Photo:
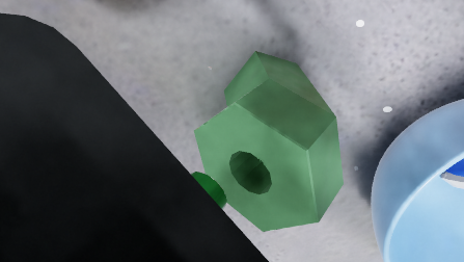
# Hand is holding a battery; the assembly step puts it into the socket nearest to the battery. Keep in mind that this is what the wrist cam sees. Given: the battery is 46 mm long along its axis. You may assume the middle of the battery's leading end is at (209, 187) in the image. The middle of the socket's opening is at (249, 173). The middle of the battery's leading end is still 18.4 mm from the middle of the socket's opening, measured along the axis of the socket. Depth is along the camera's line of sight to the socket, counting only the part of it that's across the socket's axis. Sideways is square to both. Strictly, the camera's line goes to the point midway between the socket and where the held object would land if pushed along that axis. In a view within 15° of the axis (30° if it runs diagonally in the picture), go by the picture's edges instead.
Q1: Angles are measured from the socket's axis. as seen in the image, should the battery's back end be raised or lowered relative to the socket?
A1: it should be raised.
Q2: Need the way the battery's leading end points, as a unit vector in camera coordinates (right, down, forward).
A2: [0.60, -0.53, 0.60]
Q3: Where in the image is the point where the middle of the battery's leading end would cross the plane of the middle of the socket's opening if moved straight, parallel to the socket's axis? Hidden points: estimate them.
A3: (238, 161)
